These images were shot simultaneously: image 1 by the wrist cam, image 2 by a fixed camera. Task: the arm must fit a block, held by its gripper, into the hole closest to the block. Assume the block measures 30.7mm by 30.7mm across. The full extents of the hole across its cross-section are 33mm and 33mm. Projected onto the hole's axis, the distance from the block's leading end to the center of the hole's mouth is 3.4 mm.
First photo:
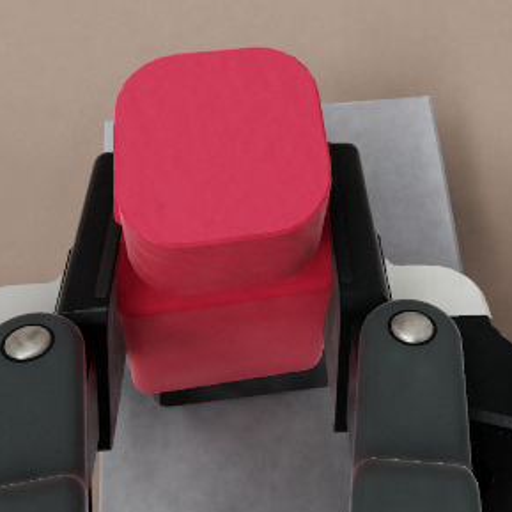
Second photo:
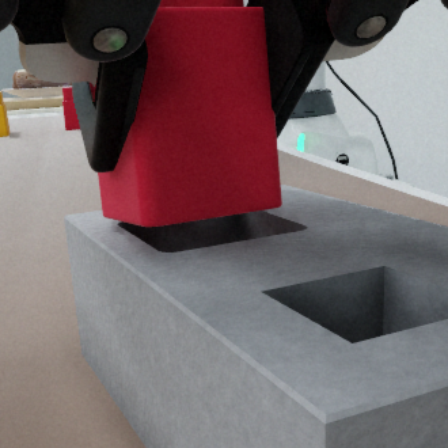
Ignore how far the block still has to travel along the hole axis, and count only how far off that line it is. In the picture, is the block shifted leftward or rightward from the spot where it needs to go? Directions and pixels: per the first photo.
It's shifted leftward.
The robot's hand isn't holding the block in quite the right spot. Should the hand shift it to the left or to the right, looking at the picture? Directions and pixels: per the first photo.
It should shift it to the right.
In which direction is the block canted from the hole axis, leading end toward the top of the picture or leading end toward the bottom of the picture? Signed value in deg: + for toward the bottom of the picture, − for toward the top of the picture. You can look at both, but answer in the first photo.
6
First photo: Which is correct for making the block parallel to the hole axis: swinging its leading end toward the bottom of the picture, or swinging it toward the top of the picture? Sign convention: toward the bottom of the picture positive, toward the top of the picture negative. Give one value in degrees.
-6
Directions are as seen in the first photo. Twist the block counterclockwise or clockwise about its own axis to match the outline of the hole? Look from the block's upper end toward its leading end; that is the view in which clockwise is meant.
clockwise
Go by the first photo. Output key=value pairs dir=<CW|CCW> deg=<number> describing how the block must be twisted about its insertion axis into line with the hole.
dir=CW deg=2
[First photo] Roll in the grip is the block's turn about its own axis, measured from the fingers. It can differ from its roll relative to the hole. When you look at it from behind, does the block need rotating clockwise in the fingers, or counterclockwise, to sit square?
clockwise
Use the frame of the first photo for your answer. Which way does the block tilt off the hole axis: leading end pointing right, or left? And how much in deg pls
0 deg
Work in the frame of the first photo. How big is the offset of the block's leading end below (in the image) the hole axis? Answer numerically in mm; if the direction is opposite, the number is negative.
0.0
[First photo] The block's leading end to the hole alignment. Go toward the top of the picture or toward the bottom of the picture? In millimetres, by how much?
0.0 mm
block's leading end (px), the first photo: (222, 285)
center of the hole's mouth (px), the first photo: (246, 291)
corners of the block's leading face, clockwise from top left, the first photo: (128, 210), (299, 189), (324, 367), (132, 397)
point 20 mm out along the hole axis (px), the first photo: (248, 262)
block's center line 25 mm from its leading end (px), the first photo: (222, 229)
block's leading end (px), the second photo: (189, 212)
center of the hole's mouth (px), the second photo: (208, 225)
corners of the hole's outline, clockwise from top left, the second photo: (113, 222), (241, 203), (313, 228), (163, 254)
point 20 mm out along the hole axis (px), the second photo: (202, 131)
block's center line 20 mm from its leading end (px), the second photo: (179, 116)
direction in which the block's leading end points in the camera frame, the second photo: [0.09, 0.97, 0.23]
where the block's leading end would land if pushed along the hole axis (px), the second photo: (190, 227)
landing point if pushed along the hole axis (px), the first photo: (222, 290)
